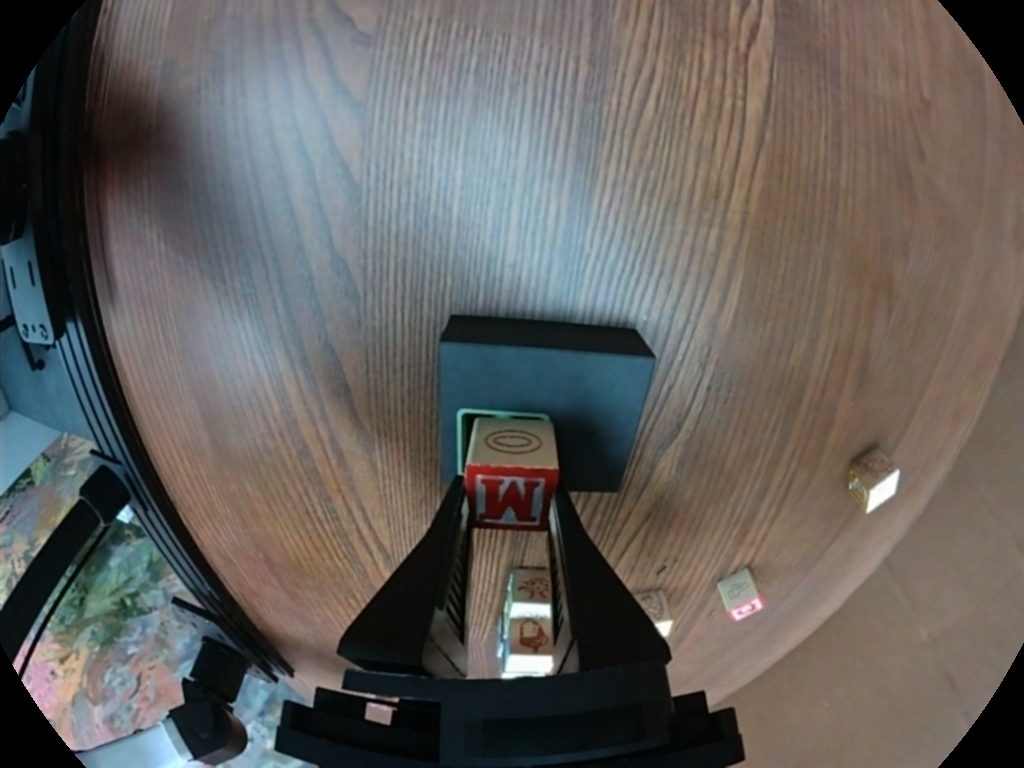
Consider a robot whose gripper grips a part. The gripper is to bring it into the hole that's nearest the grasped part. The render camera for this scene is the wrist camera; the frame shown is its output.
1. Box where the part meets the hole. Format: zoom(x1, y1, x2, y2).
zoom(420, 400, 600, 580)
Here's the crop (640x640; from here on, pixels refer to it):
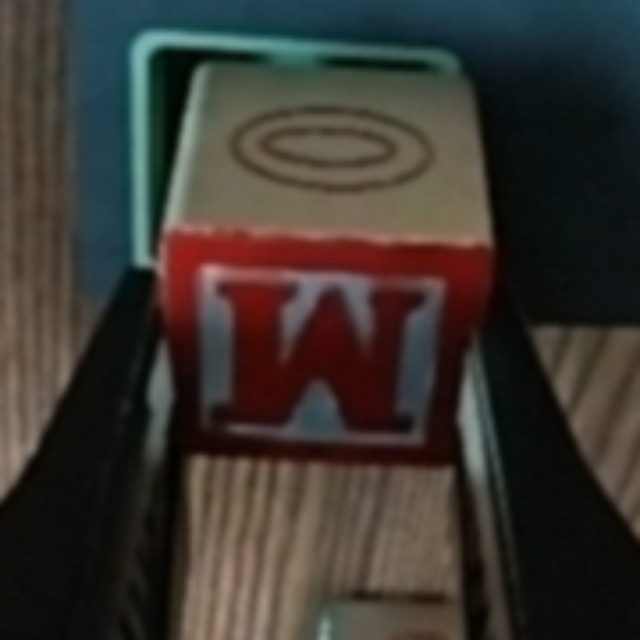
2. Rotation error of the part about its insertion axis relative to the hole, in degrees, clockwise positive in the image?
-2
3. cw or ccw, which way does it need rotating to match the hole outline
cw
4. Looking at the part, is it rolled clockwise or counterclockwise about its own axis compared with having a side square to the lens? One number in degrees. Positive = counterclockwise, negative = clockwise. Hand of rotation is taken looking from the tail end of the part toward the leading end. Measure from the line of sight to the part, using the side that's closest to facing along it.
-1
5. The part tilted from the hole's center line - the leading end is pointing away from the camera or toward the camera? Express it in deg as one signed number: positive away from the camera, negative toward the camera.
+3
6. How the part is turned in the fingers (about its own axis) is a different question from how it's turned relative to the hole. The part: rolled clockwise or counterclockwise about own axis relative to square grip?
clockwise
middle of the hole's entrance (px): (288, 171)
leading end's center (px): (329, 178)
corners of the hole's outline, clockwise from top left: (146, 42), (447, 62), (415, 282), (147, 265)
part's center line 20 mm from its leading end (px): (324, 293)
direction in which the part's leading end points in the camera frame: [0.03, -0.44, 0.90]
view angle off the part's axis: 36 degrees
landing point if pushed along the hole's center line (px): (329, 171)
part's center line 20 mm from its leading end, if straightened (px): (327, 300)
